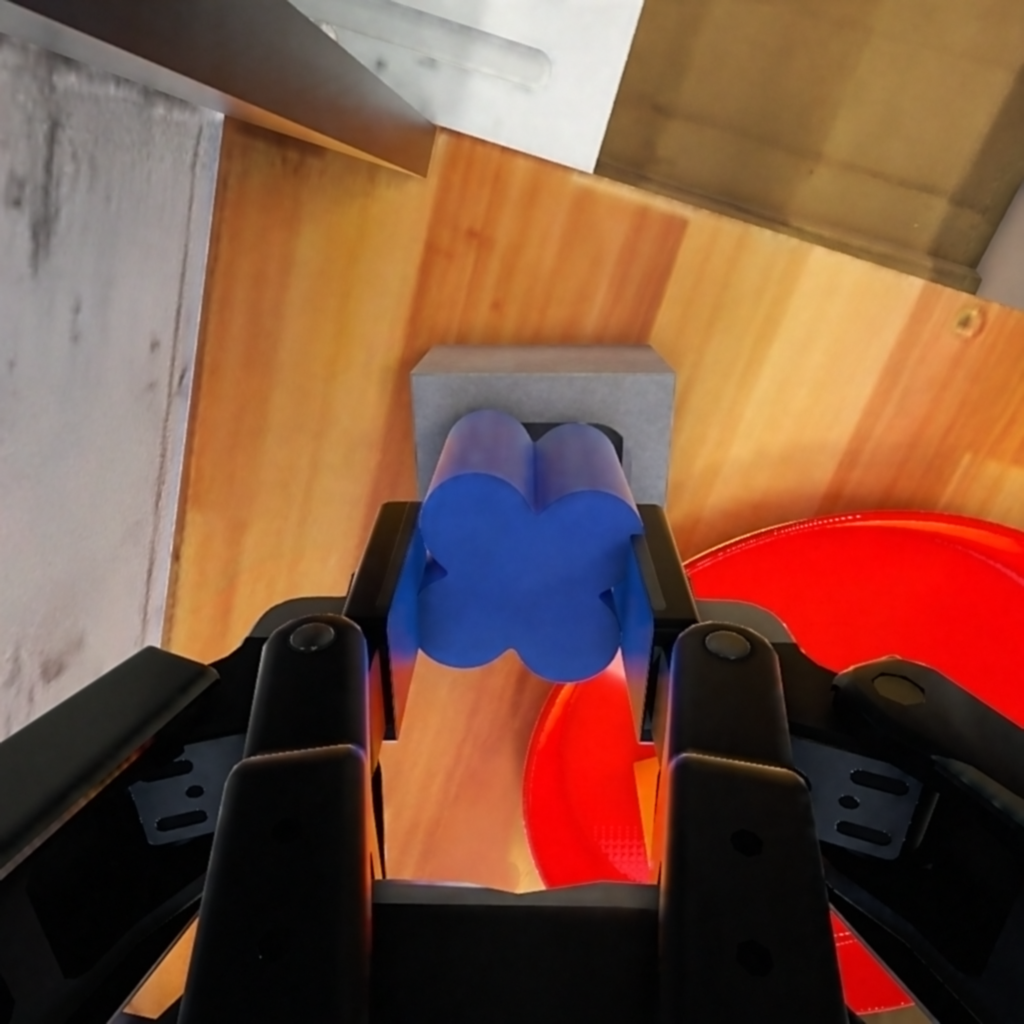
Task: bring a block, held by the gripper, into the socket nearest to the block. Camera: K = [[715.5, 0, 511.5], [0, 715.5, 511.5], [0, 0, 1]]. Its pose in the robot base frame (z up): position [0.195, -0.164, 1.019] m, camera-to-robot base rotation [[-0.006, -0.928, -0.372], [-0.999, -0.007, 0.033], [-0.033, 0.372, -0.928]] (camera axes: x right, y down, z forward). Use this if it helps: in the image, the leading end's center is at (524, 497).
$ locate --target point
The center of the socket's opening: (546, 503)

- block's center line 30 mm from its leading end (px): (524, 560)
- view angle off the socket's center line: 21.2°

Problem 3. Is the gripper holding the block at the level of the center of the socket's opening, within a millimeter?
no

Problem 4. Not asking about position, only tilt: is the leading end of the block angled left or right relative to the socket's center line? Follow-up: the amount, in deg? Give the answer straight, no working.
left, 0.8°

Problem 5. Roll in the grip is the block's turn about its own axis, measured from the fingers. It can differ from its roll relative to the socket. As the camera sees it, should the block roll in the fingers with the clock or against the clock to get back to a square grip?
against the clock

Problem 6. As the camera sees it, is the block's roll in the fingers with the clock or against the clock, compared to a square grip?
with the clock

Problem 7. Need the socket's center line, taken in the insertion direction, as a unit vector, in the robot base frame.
[0.00, 0.00, -1.00]

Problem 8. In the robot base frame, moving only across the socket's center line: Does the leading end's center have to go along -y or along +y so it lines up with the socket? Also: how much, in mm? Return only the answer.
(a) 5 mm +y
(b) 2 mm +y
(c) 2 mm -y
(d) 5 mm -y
d

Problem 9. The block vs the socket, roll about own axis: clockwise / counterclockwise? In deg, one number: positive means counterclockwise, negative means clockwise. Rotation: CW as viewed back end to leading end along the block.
-9.1

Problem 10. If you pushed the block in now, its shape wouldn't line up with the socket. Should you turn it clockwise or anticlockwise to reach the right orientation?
Turn it anticlockwise.

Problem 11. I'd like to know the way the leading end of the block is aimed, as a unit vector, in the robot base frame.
[0.01, 0.01, -1.00]

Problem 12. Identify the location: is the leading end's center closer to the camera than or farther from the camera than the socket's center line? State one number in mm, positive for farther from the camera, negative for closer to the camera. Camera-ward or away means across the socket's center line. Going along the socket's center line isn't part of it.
-3

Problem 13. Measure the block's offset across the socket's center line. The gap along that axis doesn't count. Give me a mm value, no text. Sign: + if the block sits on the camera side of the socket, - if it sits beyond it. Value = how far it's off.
3

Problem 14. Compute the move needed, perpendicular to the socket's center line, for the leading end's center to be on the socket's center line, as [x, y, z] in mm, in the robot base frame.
[-3.0, -4.7, 0.0]

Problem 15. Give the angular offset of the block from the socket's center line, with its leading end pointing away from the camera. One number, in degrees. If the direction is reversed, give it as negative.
-0.5
